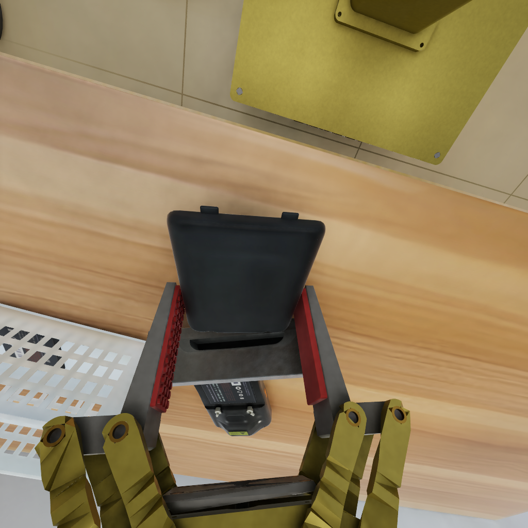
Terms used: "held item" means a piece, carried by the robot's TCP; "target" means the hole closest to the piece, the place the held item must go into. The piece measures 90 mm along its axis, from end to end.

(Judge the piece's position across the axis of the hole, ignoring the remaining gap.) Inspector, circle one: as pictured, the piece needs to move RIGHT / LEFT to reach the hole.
Left

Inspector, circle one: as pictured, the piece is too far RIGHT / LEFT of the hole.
Right

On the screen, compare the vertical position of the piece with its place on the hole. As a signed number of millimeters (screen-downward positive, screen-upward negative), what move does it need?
+6 mm

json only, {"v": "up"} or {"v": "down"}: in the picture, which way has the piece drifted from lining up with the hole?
{"v": "up"}

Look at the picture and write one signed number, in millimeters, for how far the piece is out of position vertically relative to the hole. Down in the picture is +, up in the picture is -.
-6 mm

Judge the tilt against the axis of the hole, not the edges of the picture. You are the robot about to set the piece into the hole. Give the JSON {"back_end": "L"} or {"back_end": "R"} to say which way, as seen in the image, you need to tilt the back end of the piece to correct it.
{"back_end": "L"}

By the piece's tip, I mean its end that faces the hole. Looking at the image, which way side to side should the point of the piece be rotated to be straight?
Right

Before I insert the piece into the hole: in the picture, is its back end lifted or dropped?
Lifted
